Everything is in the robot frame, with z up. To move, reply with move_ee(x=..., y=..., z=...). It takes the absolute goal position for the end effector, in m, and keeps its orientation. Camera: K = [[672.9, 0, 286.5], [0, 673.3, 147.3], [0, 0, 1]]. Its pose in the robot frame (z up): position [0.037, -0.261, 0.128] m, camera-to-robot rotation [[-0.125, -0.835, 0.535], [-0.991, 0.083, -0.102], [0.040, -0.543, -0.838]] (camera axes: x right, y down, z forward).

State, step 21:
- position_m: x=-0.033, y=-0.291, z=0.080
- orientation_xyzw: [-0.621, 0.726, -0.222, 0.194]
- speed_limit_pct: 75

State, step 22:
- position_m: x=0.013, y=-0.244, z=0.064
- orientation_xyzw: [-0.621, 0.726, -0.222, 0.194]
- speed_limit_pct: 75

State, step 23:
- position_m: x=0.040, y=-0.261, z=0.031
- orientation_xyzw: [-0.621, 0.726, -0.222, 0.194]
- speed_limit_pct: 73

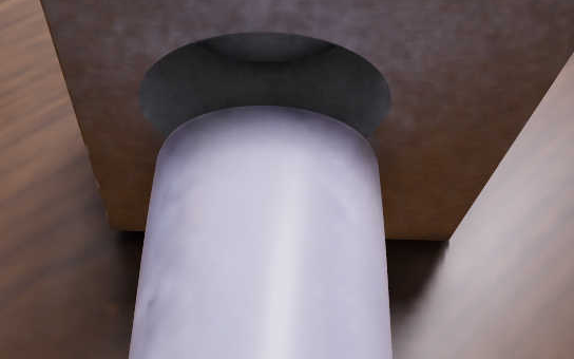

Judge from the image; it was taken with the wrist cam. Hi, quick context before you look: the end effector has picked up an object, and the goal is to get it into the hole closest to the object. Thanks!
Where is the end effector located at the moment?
x=0.040, y=-0.261, z=0.031
